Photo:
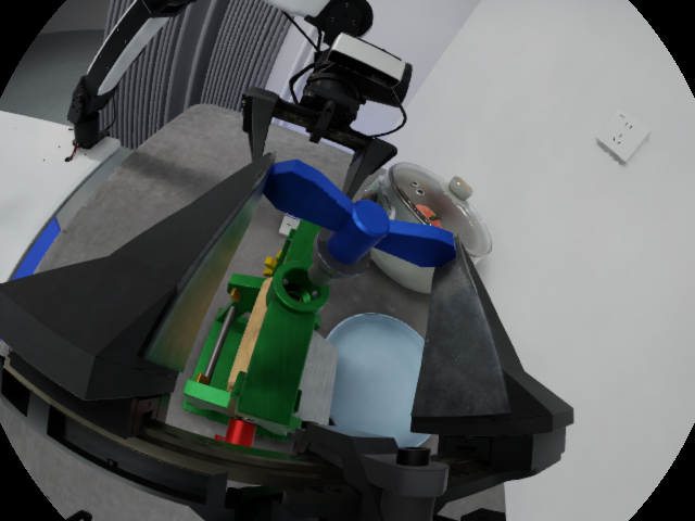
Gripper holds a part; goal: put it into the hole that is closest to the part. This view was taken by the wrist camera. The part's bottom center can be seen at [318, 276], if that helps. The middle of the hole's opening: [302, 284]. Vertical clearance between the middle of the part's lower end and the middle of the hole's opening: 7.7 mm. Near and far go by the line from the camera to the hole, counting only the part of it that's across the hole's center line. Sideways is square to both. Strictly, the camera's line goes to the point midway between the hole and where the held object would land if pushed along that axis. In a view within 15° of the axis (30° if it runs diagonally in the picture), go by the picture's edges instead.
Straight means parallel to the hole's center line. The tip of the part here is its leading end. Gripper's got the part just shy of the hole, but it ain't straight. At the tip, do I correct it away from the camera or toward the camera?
Toward
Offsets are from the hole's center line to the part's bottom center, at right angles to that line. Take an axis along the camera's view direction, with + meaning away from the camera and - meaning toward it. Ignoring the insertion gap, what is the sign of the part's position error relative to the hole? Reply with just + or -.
+
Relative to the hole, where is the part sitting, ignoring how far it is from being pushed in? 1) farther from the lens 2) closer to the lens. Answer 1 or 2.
1
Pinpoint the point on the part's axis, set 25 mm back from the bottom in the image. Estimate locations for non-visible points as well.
[339, 253]
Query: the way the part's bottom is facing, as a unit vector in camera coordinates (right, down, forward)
[-0.43, 0.43, 0.79]
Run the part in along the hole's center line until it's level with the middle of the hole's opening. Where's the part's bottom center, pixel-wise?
[313, 284]
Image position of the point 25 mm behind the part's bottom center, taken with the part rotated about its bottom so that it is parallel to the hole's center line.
[340, 243]
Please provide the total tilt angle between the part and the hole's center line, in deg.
11.8°
